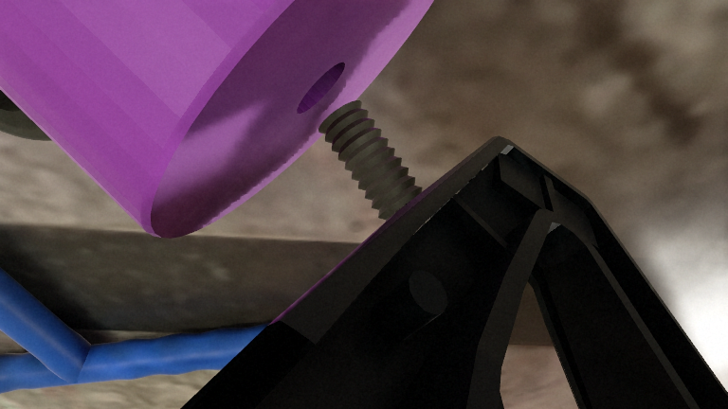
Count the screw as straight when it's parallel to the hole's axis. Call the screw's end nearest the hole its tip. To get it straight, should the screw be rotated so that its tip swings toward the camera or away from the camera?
Toward the camera
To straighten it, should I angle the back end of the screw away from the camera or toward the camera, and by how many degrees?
Away from the camera, 9 degrees
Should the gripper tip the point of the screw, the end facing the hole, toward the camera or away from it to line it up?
Toward the camera
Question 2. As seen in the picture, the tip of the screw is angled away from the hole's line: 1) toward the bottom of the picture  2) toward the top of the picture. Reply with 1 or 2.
2
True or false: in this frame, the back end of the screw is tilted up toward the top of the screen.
False
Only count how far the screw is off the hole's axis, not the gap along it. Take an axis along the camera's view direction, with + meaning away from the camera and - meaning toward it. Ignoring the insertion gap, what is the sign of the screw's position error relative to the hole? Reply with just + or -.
+
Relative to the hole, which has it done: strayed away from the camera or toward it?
away
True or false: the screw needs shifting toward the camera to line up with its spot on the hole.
True
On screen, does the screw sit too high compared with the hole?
No
